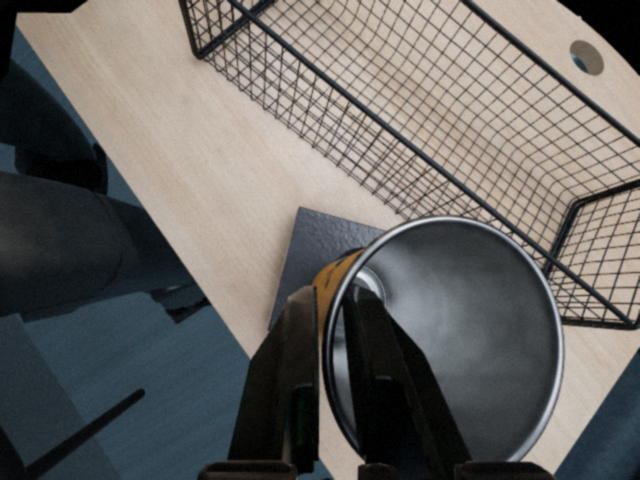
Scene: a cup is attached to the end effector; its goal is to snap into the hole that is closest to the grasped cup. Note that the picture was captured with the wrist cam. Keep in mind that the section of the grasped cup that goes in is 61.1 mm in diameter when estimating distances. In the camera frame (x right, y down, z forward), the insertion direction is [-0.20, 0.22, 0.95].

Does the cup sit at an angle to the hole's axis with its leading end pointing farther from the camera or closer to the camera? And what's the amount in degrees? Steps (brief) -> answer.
Leading end at (348, 301)
50 mm back along its center line: (376, 313)
If it were straight, that would be at (376, 300)
The difference has a component of 1.5 px closer to the camera
At about 1.77 px/mm, that's 1.5 / 1.77 = 0.8 mm
Its rear end leans asin(0.8 / 50) = 1° that way, so its leading end points farther from the camera
Final answer: 1 deg farther
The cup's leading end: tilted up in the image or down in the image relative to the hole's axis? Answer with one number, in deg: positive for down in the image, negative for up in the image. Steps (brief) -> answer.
Leading end at (348, 301)
50 mm back along its center line: (376, 313)
If it were straight, that would be at (376, 300)
The difference has a component of 13.6 px down in the image
At about 1.95 px/mm, that's 13.6 / 1.95 = 7.0 mm
Its rear end leans asin(7.0 / 50) = 8° that way, so its leading end points up in the image
Final answer: -8
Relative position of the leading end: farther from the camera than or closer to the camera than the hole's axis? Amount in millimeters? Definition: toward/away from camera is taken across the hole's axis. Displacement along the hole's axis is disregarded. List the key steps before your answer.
Leading end at (348, 301), hole at (366, 288)
Gap along the axis ≈ 4.0 mm
Pushed straight in, it lands at (347, 301)
Its miss has a component of 20.9 px closer to the camera
Scale that way ≈ 1.32 px/mm
Offset = 20.9 / 1.32 = 15.8 mm
Final answer: 15.8 mm closer
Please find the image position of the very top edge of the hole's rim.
(360, 247)
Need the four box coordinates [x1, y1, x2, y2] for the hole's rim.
[325, 247, 405, 332]
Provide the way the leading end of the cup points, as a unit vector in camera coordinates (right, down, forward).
[-0.20, 0.08, 0.98]
